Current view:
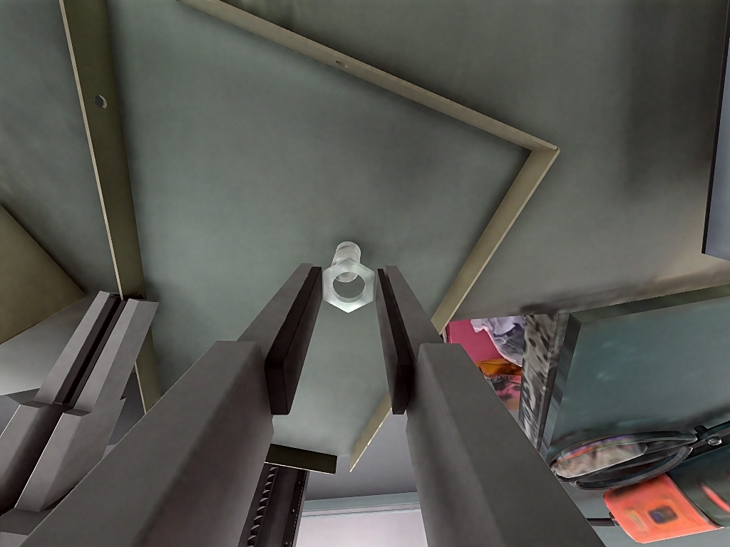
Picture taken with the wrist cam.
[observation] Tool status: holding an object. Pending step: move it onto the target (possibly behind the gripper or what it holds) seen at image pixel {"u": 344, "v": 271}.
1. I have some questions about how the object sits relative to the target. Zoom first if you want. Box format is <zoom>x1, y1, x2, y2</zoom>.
<zoom>300, 240, 400, 340</zoom>
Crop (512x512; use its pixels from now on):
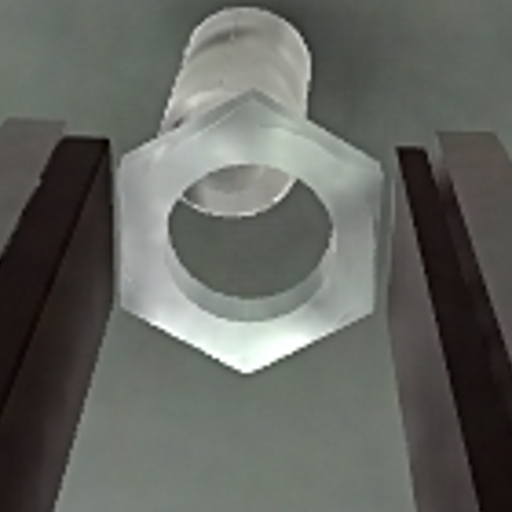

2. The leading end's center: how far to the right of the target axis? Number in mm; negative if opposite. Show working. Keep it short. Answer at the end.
Leading end at (250, 224), target at (226, 159)
Gap along the axis ≈ 8.9 mm
Pushed straight on, it lands at (260, 163)
Its miss has a component of 34.5 px to the right
Scale that way ≈ 13.29 px/mm
Offset = 34.5 / 13.29 = 2.6 mm
Final answer: 2.6

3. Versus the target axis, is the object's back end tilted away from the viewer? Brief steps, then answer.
Leading end at (250, 224)
10 mm back along its center line: (247, 286)
If it were straight, that would be at (236, 309)
The difference has a component of 22.9 px toward the viewer
At about 13.41 px/mm, that's 22.9 / 13.41 = 1.7 mm
Its back end leans asin(1.7 / 10) = 10° that way, so its leading end points away from the viewer
Final answer: No

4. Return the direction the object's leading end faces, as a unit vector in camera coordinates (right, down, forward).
[-0.05, -0.34, 0.94]
